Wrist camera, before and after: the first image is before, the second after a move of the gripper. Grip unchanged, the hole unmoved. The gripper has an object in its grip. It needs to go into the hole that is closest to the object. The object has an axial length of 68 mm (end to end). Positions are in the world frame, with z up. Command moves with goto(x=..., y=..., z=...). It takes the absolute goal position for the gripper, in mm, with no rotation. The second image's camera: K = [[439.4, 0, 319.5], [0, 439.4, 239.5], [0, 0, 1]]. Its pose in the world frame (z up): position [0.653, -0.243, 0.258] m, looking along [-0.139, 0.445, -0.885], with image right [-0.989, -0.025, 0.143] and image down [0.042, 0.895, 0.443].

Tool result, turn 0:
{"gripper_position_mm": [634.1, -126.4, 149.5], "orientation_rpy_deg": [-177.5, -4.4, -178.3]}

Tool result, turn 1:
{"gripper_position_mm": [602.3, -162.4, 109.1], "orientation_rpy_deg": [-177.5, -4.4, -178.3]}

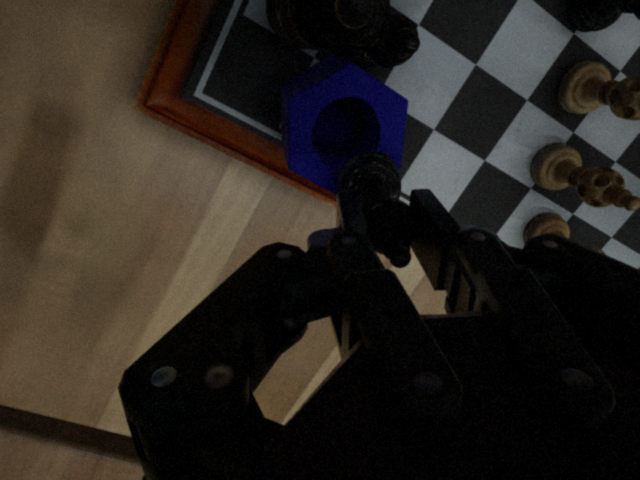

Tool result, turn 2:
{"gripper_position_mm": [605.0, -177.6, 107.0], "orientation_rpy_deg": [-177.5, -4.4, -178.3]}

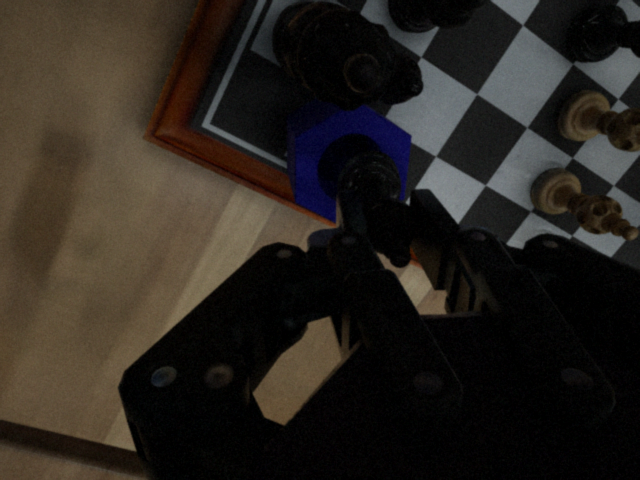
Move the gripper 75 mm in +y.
goto(x=605.0, y=-102.6, z=107.0)
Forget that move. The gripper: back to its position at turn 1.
goto(x=602.3, y=-162.4, z=109.1)
